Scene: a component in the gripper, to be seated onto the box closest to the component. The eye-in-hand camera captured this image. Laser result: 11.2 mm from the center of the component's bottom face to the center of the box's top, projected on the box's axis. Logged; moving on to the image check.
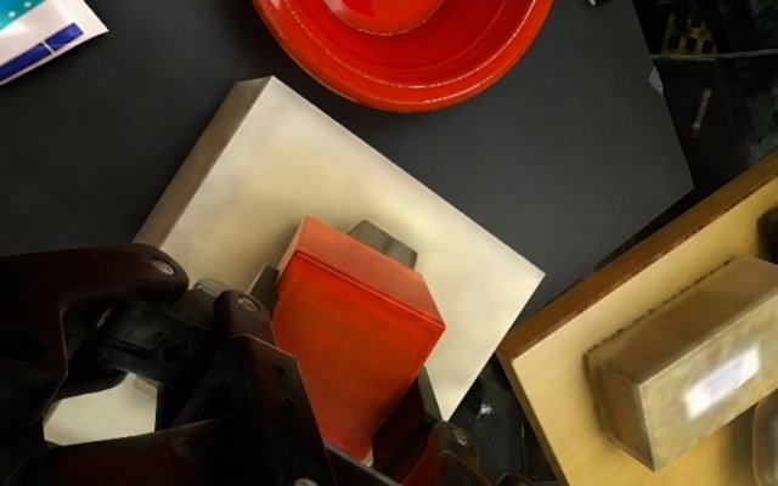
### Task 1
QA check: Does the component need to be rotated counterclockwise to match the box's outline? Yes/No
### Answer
No

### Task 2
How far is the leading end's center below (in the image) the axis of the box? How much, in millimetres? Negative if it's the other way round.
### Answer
-21.3

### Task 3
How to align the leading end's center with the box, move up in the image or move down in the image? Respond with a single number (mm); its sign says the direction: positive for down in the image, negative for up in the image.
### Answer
21.3

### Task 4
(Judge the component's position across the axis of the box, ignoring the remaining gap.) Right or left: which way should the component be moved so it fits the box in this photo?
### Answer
left

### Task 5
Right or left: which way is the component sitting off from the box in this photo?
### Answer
right

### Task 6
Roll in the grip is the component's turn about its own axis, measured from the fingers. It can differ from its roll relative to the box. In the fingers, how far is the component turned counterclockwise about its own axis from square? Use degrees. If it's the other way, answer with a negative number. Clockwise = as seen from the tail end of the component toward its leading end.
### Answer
7

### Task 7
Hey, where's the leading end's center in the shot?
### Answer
[333, 302]

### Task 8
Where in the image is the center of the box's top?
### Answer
[325, 345]

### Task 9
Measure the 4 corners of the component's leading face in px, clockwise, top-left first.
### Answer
[306, 213], [423, 275], [358, 384], [242, 330]

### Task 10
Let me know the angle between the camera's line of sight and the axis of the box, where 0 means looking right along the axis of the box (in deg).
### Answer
29

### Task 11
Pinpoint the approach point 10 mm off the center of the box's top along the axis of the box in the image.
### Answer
[332, 357]

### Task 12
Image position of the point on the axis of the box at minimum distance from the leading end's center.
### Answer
[332, 358]

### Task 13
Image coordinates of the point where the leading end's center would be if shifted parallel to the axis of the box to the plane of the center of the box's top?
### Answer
[325, 292]

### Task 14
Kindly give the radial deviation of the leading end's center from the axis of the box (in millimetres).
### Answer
21.3
